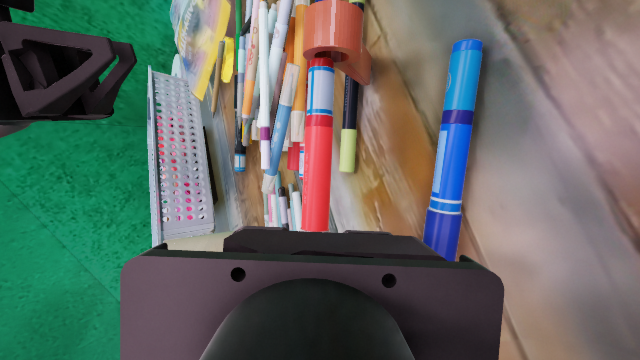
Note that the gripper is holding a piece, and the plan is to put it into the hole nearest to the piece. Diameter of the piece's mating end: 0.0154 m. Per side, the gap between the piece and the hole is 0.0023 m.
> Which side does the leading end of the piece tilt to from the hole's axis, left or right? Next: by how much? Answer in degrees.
0 deg
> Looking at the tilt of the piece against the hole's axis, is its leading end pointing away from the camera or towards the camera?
away
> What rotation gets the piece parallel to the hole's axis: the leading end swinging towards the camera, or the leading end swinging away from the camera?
towards
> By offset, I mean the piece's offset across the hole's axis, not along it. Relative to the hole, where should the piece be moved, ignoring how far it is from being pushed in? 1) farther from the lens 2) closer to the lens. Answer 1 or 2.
2
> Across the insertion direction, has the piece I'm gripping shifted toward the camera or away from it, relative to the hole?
It has shifted away from the camera.
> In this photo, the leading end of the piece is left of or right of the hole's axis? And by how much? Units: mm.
5.4 mm left
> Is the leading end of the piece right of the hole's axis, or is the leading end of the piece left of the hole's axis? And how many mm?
5.4 mm left
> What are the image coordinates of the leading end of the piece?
(322, 60)
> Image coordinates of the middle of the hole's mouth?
(331, 56)
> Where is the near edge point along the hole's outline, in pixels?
(332, 50)
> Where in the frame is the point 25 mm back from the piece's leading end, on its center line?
(320, 103)
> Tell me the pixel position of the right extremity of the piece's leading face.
(333, 61)
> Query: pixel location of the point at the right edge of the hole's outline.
(349, 57)
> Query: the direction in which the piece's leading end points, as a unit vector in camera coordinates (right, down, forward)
[0.04, -1.00, -0.04]
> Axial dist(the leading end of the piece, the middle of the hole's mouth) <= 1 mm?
yes
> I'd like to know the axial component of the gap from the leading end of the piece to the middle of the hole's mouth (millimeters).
0.7
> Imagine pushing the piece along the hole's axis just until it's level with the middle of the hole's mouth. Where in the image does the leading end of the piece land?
(322, 59)
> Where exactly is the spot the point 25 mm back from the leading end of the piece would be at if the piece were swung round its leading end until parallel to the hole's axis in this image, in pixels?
(320, 104)
